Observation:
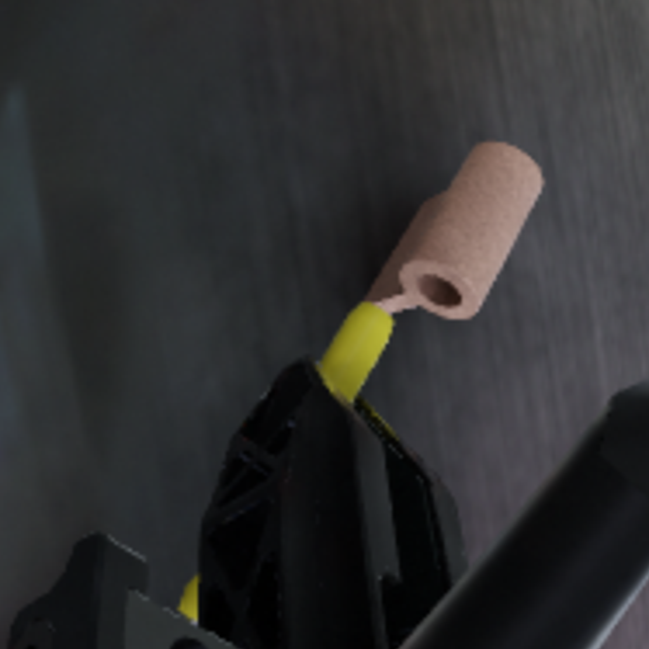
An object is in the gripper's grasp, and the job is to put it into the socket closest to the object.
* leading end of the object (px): (377, 313)
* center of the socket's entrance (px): (438, 291)
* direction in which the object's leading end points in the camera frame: [0.47, -0.80, 0.38]
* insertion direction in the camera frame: [0.42, -0.73, 0.55]
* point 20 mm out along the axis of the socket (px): (391, 375)
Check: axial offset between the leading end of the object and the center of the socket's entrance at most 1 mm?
no
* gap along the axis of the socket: 12.5 mm
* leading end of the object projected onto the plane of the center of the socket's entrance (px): (407, 262)
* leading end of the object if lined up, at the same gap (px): (409, 342)
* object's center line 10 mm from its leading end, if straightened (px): (351, 356)
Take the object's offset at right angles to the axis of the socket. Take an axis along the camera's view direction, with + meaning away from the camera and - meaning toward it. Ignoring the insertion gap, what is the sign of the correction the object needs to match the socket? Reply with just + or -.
+
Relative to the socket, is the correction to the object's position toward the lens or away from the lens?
Away from the lens
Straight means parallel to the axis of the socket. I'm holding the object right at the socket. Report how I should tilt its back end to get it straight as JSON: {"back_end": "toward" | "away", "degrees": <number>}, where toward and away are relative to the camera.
{"back_end": "toward", "degrees": 10.5}
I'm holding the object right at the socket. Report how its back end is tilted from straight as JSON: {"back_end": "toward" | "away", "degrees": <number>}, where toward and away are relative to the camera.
{"back_end": "away", "degrees": 10.5}
